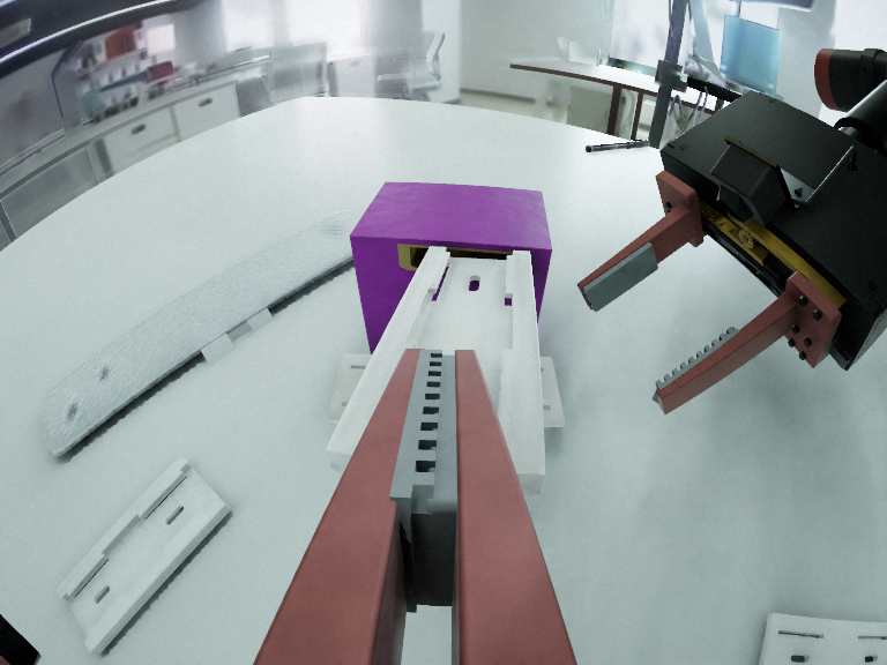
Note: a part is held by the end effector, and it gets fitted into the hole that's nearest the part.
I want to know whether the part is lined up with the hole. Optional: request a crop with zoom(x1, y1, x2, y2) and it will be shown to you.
zoom(340, 190, 630, 480)
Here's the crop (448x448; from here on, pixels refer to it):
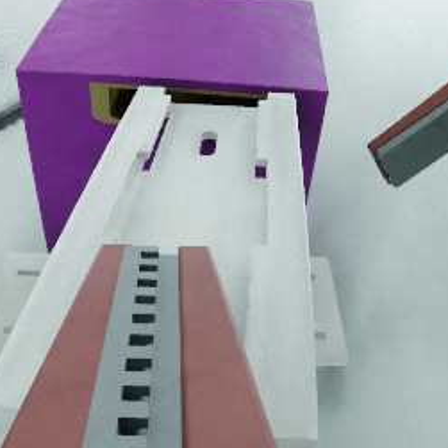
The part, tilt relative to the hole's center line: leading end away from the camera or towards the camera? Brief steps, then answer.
If it were straight, the part would be seen about 33° from end-on
It's seen about 22° from end-on
Its tail end leans 33 - 22 = 11° towards the camera, so its leading end points away from the camera
=> Away
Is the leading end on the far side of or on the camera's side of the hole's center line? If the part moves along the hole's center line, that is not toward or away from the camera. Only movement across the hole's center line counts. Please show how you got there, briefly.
Leading end at [216, 100], hole at [189, 109]
Gap along the axis ≈ 3.1 mm
Pushed straight in, it lands at [216, 94]
Its miss has a component of 19.2 px towards the camera
Scale that way ≈ 3.11 px/mm
Offset = 19.2 / 3.11 = 6.2 mm
=> Camera's side
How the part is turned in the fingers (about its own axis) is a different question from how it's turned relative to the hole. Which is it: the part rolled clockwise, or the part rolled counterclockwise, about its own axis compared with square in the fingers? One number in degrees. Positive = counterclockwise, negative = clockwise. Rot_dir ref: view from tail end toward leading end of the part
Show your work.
Across its leading end, its midline runs from [139, 97] to [293, 105]
Square in the fingers, that would run from [139, 95] to [293, 107]
So it's rolled about 2° counterclockwise
=> 2
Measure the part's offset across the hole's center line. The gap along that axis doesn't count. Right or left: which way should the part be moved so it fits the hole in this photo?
left
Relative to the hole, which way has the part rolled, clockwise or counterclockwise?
Counterclockwise
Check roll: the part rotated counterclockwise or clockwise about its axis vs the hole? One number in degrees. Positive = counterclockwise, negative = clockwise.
3
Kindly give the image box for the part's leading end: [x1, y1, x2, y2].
[139, 85, 294, 116]
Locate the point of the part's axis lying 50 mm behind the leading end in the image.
[195, 196]
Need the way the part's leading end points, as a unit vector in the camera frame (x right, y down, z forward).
[0.16, -0.53, 0.83]
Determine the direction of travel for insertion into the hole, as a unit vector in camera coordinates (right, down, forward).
[0.14, -0.69, 0.71]
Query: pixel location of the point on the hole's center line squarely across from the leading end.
[187, 115]
